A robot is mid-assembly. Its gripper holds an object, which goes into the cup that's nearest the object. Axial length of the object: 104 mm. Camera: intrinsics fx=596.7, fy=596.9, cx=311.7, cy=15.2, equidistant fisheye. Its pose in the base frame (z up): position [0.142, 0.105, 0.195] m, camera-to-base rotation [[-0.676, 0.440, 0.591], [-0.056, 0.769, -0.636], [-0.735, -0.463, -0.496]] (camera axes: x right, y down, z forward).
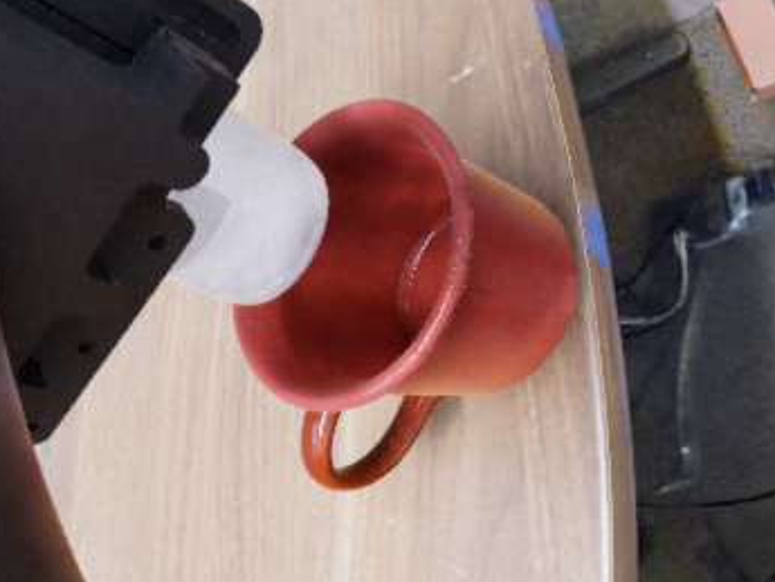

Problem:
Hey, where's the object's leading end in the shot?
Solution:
[283, 236]
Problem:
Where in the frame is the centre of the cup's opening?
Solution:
[327, 247]
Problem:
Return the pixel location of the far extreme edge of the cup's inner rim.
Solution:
[248, 221]
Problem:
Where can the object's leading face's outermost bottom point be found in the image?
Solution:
[254, 300]
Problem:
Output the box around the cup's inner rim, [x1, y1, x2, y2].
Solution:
[236, 108, 450, 398]
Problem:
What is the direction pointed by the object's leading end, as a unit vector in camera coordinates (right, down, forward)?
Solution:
[0.75, 0.55, 0.37]
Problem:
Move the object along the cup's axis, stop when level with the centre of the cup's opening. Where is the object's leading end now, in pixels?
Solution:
[301, 242]
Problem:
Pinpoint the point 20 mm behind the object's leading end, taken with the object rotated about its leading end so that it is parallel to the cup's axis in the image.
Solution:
[228, 217]
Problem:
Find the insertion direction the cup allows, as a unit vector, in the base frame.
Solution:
[0.00, 0.00, -1.00]
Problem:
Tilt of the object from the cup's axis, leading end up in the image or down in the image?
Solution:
Down
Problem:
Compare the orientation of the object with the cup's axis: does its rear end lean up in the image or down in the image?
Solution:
Up
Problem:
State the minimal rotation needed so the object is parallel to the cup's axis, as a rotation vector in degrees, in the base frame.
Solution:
[-8, -3, 0]
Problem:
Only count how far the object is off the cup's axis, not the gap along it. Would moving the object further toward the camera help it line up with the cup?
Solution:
Yes
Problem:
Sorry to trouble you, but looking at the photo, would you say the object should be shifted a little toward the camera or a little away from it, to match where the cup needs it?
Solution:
toward
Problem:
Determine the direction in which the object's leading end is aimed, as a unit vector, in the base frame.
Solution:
[-0.05, 0.14, -0.99]
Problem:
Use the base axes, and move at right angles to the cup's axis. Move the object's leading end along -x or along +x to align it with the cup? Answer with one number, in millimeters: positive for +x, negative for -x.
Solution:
-11.2
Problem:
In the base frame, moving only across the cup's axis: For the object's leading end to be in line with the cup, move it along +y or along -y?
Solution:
+y
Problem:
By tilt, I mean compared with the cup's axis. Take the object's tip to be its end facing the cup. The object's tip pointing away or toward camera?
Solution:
toward
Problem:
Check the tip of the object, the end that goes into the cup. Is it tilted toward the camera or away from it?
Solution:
Toward the camera
